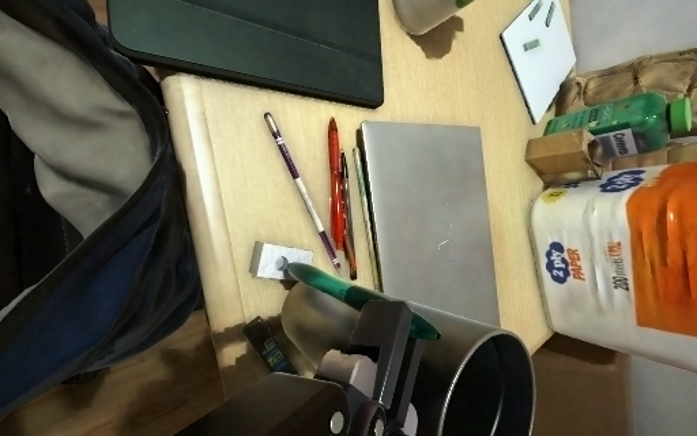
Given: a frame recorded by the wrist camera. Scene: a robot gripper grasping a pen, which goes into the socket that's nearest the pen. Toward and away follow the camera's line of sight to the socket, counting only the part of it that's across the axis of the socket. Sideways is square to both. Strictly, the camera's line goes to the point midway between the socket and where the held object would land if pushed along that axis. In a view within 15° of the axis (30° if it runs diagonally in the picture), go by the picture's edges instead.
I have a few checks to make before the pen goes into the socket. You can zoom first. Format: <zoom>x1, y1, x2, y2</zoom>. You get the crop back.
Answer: <zoom>210, 190, 350, 330</zoom>
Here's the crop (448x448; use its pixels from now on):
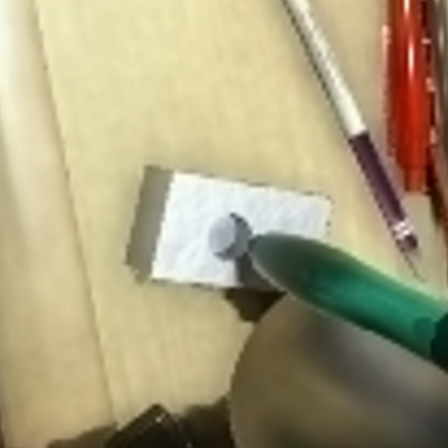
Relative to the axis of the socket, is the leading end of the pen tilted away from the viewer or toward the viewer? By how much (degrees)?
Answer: Toward, 2.1°
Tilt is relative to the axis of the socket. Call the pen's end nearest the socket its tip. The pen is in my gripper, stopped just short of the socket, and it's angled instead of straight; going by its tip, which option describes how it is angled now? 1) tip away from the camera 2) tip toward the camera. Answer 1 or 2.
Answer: 2
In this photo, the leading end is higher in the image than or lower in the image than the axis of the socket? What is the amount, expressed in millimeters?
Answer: Higher, 0.4 mm
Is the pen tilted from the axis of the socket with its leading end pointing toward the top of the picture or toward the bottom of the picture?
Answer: Up
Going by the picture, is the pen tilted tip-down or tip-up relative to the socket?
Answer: tip-up
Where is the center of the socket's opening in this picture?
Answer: [229, 237]
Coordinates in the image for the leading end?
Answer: [258, 246]
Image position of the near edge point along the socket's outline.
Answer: [209, 229]
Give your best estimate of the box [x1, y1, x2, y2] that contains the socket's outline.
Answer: [207, 214, 251, 260]
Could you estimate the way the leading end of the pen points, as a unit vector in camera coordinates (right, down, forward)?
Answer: [-0.56, -0.03, 0.83]
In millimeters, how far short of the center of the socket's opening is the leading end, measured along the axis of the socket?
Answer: Hard to tell at this size: probably 9 to 35 mm. A closer look would settle it.
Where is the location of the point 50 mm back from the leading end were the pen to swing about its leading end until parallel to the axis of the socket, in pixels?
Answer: [347, 278]
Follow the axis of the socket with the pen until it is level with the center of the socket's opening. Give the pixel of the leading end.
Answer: [230, 236]
